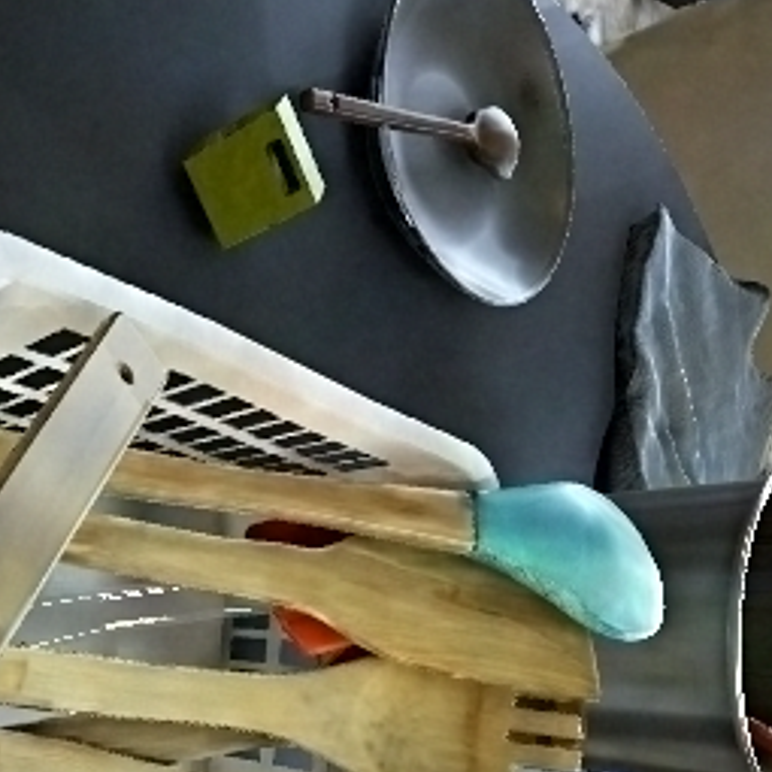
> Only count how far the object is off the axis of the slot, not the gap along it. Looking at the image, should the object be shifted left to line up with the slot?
No
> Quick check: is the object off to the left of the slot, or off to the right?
It's off to the left.
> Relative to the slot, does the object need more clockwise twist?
Yes.
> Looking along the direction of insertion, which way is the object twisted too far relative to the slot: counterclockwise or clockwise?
counterclockwise
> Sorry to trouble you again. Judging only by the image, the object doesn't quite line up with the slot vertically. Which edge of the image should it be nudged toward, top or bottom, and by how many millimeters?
Bottom, 2.2 mm
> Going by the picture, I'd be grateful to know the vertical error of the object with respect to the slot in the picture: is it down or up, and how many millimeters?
Up, 2.2 mm
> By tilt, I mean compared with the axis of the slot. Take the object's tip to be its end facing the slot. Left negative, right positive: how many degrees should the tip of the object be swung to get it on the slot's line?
-3°
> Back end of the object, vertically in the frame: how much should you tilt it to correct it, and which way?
4°, up
